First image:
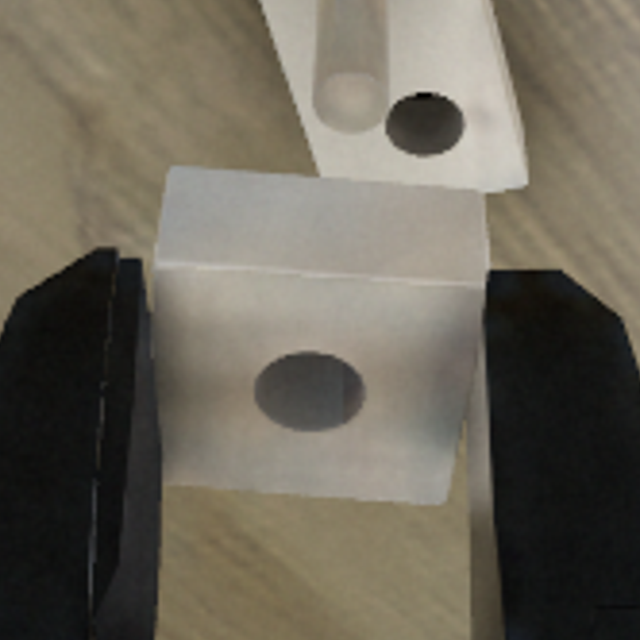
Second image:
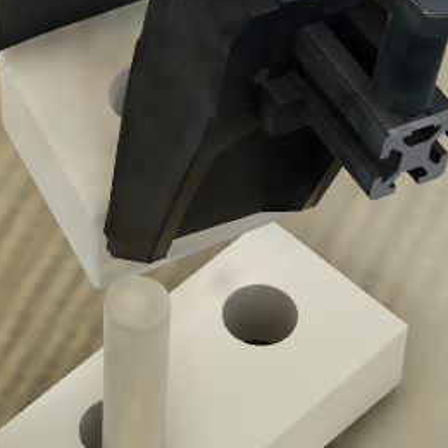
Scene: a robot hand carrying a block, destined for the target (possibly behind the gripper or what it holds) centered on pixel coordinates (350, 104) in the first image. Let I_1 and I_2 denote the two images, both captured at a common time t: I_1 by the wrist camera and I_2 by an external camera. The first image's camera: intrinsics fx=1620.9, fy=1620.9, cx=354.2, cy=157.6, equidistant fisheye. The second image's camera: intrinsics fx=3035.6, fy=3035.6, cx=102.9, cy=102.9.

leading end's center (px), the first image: (314, 290)
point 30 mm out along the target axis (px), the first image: (346, 278)
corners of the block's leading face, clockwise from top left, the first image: (168, 161), (483, 186), (444, 403), (161, 382)
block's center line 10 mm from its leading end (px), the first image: (312, 357)
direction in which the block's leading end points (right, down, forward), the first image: [0.00, -0.59, 0.81]
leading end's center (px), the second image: (151, 168)
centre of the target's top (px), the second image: (137, 300)
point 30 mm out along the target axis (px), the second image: (141, 162)
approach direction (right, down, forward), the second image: [-0.01, 0.65, 0.76]
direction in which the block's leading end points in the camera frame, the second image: [0.03, 0.64, 0.77]
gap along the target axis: 0.0323 m
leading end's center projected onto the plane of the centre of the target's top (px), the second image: (146, 317)
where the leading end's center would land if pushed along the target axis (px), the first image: (323, 102)

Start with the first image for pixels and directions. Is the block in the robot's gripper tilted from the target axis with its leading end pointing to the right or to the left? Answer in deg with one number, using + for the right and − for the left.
-1

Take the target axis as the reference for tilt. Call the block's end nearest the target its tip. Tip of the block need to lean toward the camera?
Yes

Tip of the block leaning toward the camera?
No

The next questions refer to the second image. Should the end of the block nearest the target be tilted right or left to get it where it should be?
left
